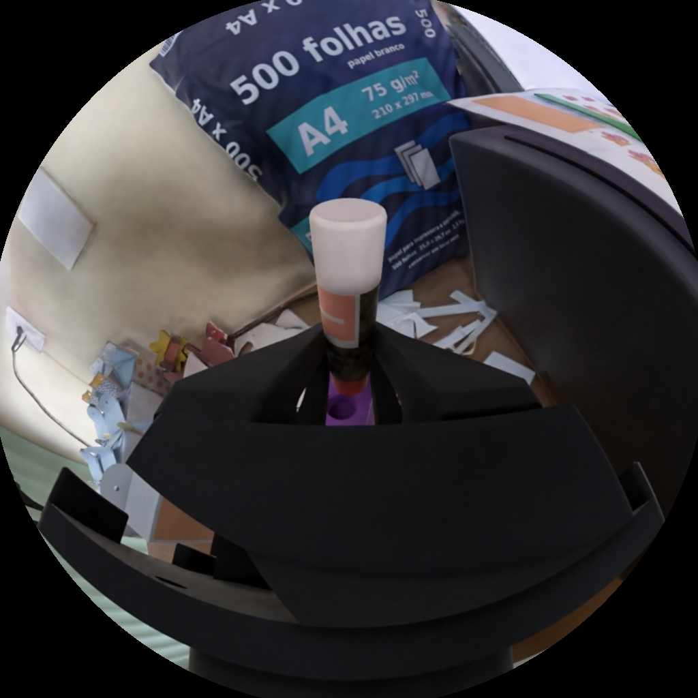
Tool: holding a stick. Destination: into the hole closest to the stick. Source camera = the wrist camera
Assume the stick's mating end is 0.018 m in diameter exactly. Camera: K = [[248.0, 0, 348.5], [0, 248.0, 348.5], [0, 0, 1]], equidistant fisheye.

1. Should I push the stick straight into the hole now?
Not yet. Tilt the stick's rear end 4° toward the camera, pivoting on its leading end. Shift the stick 5.7 mm left and 1.8 mm toward the camera. Then slide it straight in.
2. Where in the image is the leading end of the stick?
(349, 380)
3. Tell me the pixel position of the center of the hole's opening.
(341, 404)
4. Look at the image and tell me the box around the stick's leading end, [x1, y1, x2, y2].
[332, 365, 367, 396]
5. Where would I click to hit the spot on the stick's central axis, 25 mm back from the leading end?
(349, 350)
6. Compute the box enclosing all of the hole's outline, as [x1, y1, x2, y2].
[324, 389, 357, 419]
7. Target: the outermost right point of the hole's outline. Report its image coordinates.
(357, 402)
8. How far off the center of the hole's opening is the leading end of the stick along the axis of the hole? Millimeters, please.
28.2 mm
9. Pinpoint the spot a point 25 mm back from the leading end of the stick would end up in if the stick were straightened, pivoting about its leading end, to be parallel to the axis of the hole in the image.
(349, 354)
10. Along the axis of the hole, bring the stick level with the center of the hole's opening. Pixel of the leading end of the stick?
(350, 400)
